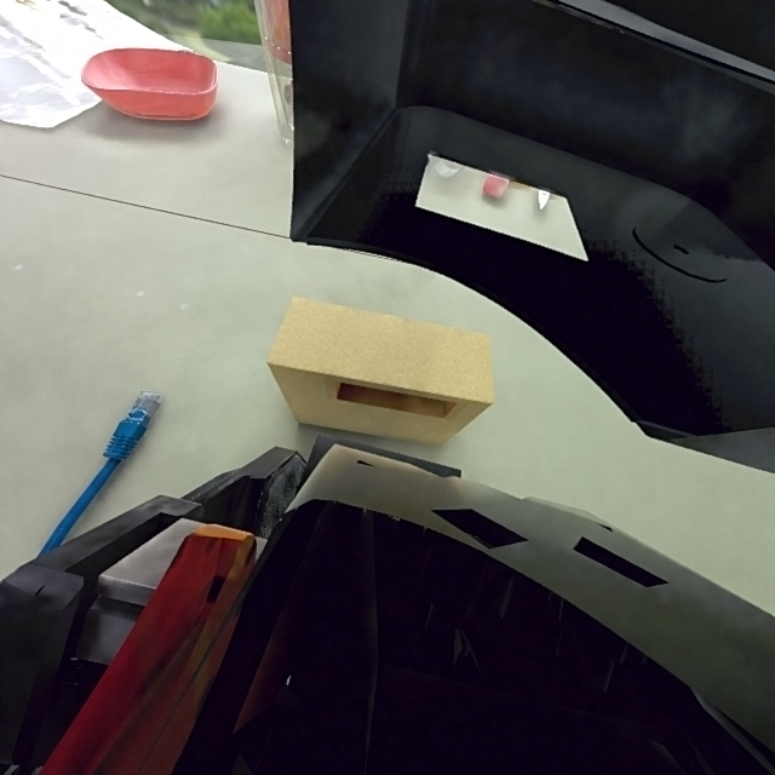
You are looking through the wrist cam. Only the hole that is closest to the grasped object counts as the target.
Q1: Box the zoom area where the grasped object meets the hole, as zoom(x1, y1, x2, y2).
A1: zoom(240, 250, 520, 530)
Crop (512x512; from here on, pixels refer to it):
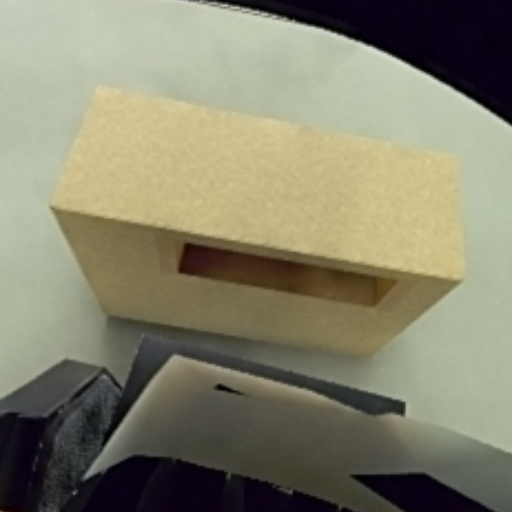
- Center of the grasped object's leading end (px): (268, 380)
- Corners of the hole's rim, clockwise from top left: (174, 240), (399, 280), (374, 307), (177, 273)
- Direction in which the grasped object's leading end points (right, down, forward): [0.20, -0.82, 0.54]
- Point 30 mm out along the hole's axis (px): (267, 389)
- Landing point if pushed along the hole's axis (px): (284, 260)

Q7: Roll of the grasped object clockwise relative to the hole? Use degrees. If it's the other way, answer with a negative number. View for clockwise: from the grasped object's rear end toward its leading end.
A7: 2

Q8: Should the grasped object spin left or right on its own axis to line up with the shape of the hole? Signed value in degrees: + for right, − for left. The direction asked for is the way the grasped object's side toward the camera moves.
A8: -2

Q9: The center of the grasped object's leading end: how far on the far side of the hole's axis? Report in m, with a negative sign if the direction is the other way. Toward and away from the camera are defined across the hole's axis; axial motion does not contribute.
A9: -0.009

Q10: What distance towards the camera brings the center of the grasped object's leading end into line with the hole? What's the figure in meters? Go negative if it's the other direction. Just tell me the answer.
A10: -0.009

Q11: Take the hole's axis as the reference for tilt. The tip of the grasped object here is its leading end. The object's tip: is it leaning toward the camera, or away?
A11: away

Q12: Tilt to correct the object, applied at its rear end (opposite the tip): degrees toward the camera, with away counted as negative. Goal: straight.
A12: -4°

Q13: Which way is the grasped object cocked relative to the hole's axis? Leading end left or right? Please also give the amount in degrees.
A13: 4 degrees right

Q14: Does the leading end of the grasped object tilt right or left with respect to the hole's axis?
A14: Right
